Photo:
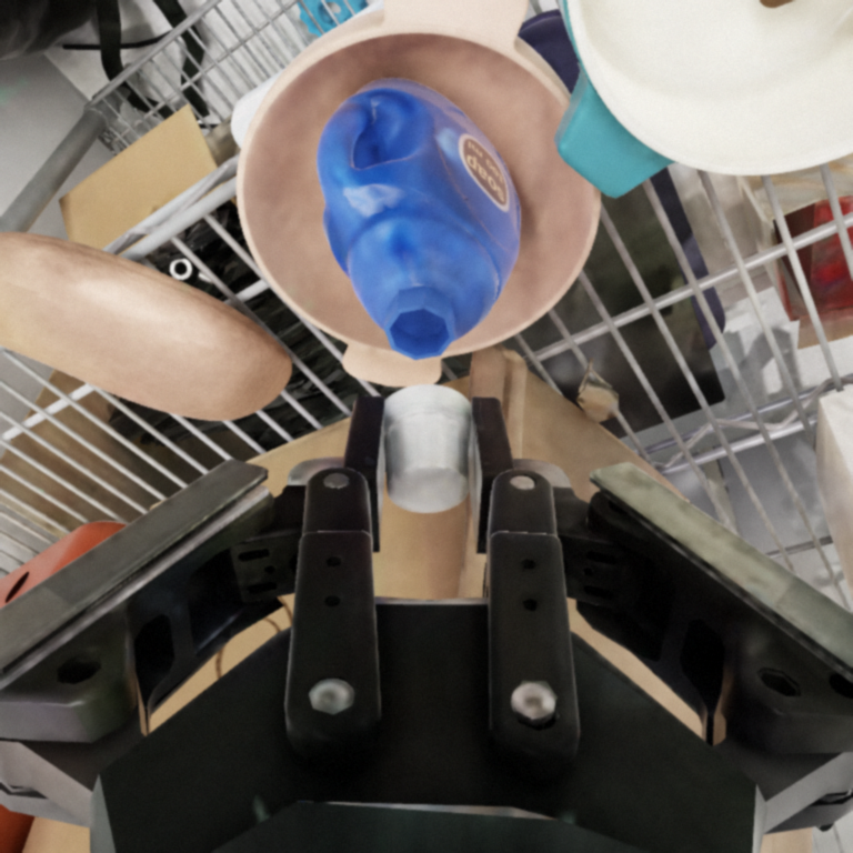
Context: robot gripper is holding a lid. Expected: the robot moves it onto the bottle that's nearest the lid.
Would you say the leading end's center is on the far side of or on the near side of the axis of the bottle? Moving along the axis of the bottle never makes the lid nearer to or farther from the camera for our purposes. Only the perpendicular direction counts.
Far side
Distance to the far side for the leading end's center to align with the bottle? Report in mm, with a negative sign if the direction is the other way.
-4
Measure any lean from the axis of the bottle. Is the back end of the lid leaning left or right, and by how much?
Right, 4°
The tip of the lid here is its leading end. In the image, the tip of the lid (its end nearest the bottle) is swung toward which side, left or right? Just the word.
left
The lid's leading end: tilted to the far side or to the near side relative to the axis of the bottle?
Near side
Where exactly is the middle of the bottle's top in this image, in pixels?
(419, 332)
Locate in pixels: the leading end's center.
(425, 415)
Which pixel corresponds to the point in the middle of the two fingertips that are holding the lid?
(426, 431)
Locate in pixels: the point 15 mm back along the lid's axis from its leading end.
(427, 463)
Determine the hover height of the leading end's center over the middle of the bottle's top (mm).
28 mm
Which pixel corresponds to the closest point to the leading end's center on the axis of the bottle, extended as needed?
(414, 403)
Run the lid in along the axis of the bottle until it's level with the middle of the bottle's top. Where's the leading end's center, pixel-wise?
(428, 345)
